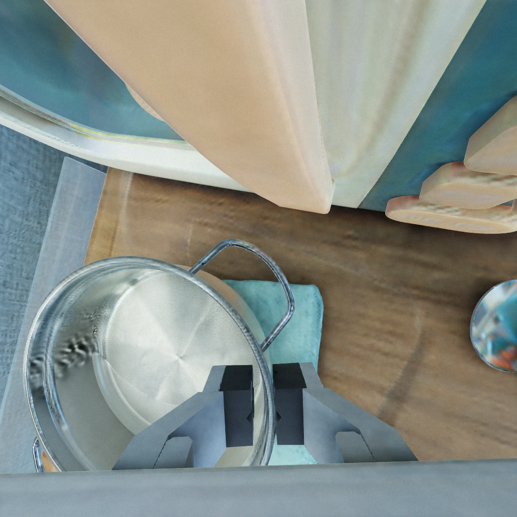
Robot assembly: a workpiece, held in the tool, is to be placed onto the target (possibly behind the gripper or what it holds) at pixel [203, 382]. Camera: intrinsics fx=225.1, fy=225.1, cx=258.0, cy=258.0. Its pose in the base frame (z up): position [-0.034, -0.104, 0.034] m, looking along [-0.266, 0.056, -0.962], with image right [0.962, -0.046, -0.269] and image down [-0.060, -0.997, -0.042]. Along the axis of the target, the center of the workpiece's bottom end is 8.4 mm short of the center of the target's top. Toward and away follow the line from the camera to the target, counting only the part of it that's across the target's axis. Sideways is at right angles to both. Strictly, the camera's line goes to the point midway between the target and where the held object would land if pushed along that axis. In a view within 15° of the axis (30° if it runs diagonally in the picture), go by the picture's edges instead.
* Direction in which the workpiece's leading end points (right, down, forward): [0.19, -0.06, 0.98]
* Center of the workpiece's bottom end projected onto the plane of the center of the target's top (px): (190, 350)
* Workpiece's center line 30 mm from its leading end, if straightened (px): (129, 388)
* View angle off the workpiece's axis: 39 degrees
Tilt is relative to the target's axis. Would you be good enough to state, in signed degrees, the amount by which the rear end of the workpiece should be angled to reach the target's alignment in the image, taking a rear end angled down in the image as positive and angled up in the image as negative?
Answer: -7°
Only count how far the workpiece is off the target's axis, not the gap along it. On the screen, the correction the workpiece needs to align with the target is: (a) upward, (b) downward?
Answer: (b) downward
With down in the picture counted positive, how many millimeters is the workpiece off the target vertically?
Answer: -17.0 mm
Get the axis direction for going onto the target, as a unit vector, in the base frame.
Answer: [0.00, 0.00, -1.00]
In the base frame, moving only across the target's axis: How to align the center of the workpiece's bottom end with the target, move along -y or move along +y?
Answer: -y
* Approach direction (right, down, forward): [0.27, 0.04, 0.96]
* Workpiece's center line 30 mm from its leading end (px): (134, 398)
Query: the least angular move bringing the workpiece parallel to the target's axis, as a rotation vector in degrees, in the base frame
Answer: [-6, -4, 0]
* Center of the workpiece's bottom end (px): (180, 356)
